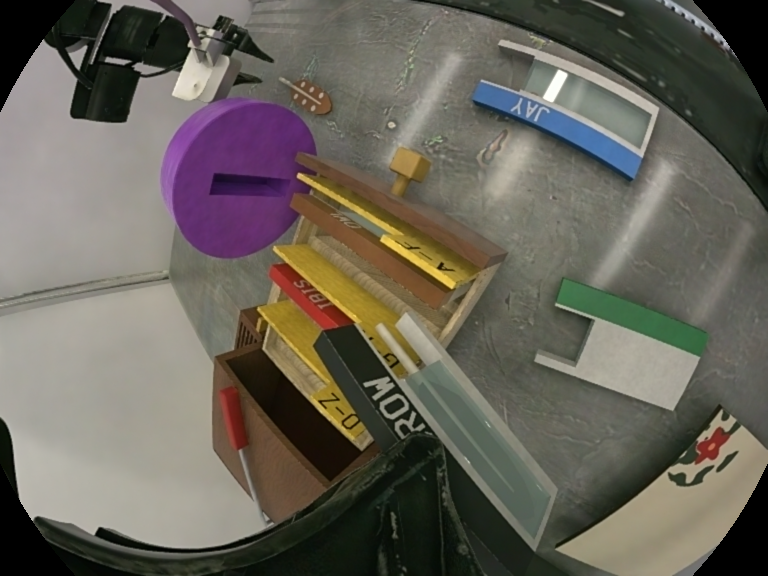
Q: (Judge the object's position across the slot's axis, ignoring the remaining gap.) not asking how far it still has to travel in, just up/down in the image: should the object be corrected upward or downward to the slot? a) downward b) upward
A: b
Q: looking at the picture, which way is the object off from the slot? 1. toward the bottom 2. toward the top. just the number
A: 1
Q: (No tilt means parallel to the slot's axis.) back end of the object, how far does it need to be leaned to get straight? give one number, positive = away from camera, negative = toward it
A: +3°
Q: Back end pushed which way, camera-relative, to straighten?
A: Away from the camera.
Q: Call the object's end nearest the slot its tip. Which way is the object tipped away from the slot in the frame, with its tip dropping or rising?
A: rising
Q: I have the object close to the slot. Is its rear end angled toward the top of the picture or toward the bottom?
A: Bottom
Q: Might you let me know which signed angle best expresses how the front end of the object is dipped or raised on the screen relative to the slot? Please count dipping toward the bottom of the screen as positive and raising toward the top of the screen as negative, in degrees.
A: -13°
